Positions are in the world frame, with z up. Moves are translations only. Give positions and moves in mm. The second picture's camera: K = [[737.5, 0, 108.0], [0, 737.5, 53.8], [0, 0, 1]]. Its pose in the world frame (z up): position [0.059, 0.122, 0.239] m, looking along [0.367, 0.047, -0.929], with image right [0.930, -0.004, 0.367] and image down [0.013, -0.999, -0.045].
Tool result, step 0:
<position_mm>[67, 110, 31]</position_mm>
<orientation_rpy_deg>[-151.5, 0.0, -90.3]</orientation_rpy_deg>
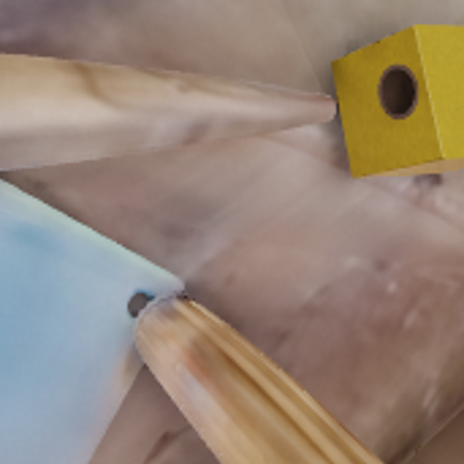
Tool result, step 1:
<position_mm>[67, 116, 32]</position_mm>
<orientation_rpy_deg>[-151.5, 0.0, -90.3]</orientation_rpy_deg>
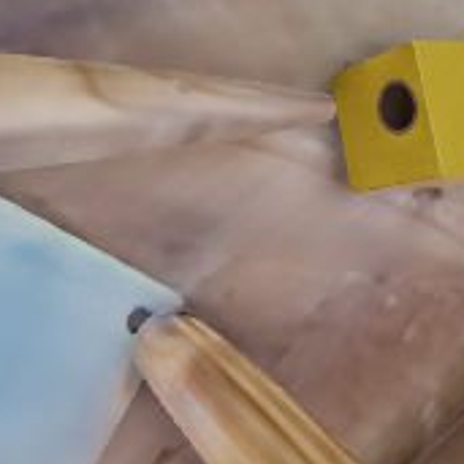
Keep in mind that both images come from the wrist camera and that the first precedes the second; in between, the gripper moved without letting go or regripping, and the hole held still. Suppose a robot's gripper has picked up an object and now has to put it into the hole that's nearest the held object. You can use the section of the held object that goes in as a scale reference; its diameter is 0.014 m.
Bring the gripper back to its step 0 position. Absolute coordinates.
[67, 110, 31]
